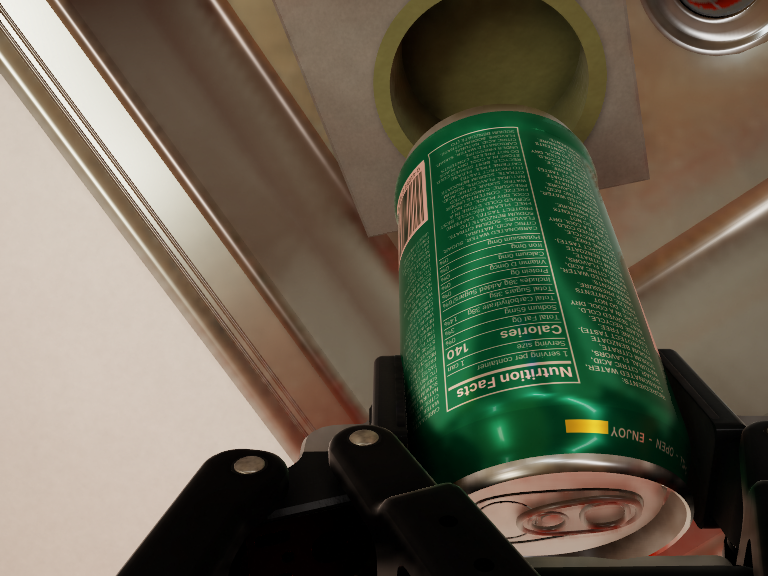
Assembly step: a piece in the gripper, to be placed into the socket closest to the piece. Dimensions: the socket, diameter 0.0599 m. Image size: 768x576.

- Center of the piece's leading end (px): [491, 180]
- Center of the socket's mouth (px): [487, 89]
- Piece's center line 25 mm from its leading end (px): [502, 243]
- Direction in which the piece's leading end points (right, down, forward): [-0.01, -0.74, 0.67]
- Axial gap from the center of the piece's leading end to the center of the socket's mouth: 33.5 mm
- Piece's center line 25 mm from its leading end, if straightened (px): [489, 230]
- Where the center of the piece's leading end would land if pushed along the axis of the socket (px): [493, 127]
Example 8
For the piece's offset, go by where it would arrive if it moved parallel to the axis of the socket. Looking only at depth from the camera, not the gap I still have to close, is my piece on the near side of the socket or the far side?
It's on the far side.
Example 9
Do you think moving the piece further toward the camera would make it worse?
No
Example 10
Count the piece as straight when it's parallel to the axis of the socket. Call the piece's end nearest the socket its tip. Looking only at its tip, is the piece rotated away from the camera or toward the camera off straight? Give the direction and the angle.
Toward the camera, 10.2°
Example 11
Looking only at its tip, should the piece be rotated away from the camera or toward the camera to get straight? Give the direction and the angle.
Away from the camera, 10.2°
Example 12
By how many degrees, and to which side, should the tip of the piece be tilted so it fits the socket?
8.0° to the right
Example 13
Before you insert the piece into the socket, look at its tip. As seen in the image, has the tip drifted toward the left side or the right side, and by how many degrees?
The left side, 8.0 degrees
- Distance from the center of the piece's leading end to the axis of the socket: 12.8 mm
